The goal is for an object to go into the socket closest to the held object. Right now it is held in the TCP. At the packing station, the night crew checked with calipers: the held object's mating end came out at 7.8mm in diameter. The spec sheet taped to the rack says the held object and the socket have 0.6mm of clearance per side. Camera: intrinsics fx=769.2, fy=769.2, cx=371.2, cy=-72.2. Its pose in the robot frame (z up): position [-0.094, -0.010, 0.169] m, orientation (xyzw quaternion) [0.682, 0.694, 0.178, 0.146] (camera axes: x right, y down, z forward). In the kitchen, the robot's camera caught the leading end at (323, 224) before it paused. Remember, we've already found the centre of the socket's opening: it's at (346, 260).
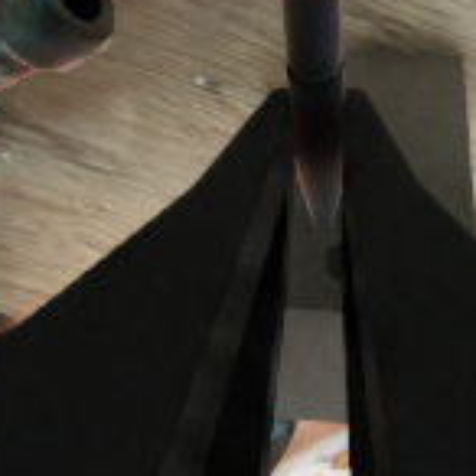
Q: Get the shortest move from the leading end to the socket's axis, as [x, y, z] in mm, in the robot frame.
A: [0.0, 4.3, -0.2]
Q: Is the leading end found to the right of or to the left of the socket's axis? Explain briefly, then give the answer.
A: Leading end at (323, 224), socket at (346, 260)
Gap along the axis ≈ 9.6 mm
Pushed straight in, it lands at (323, 261)
Its miss has a component of 22.9 px left
Scale that way ≈ 5.33 px/mm
Offset = 22.9 / 5.33 = 4.3 mm
Answer: Left
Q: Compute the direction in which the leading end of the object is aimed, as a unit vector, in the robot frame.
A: [0.94, 0.01, -0.34]
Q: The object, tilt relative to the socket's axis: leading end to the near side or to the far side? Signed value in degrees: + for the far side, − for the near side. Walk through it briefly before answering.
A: If it were straight, the object would be seen about 42° from end-on
It's seen about 23° from end-on
Its rear end leans 42 - 23 = 19° to the near side, so its leading end points to the far side
Answer: 19
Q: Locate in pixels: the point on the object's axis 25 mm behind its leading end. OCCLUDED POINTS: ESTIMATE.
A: (320, 160)
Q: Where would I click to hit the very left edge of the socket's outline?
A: (322, 260)
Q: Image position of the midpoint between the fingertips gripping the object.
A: (318, 121)
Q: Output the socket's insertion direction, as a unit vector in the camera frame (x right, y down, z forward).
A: [-0.03, 0.89, 0.45]
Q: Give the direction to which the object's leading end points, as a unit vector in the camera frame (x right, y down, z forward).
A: [-0.02, 0.69, 0.72]
